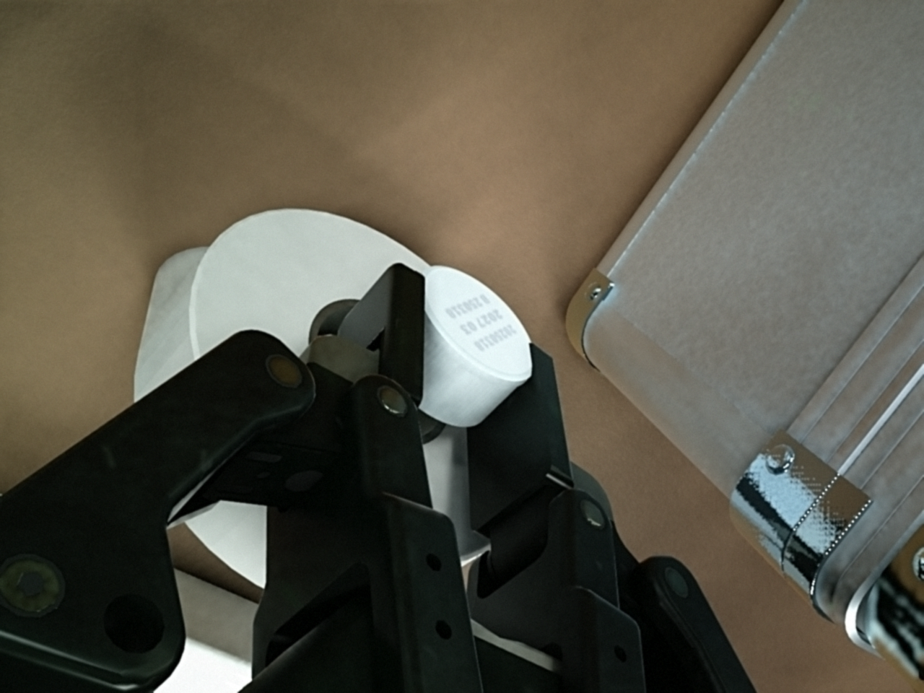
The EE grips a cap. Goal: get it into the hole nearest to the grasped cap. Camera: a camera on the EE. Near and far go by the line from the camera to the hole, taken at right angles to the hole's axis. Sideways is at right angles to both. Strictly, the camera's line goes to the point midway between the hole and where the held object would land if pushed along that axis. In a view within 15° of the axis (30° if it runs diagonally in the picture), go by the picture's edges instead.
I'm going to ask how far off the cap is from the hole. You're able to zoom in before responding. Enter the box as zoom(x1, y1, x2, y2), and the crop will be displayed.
zoom(240, 240, 590, 590)
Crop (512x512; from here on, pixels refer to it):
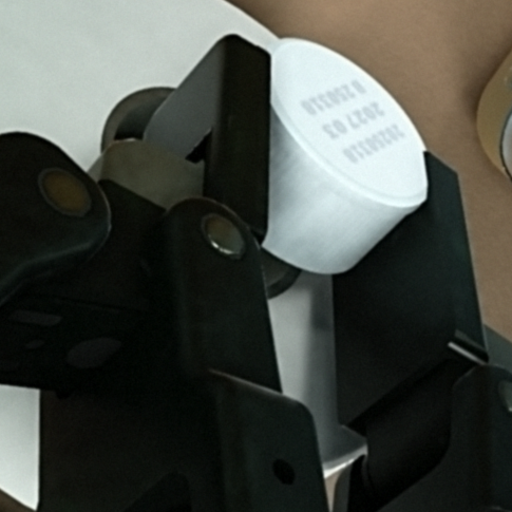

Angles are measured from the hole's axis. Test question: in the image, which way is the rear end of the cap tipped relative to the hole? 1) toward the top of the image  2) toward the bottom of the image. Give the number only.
1

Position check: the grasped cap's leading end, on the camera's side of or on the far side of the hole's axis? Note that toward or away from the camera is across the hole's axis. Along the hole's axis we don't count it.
Far side

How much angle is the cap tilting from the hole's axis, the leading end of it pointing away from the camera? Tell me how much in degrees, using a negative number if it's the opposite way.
-6

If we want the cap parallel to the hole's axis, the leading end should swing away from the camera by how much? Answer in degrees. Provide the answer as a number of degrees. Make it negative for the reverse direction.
6
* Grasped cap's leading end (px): (282, 188)
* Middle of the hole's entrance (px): (209, 190)
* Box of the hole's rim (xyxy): [112, 97, 297, 290]
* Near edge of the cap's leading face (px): (239, 226)
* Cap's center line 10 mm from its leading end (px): (326, 143)
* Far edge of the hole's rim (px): (261, 147)
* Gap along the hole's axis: 9 mm
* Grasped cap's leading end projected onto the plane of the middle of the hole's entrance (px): (245, 220)
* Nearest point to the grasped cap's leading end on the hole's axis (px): (246, 158)
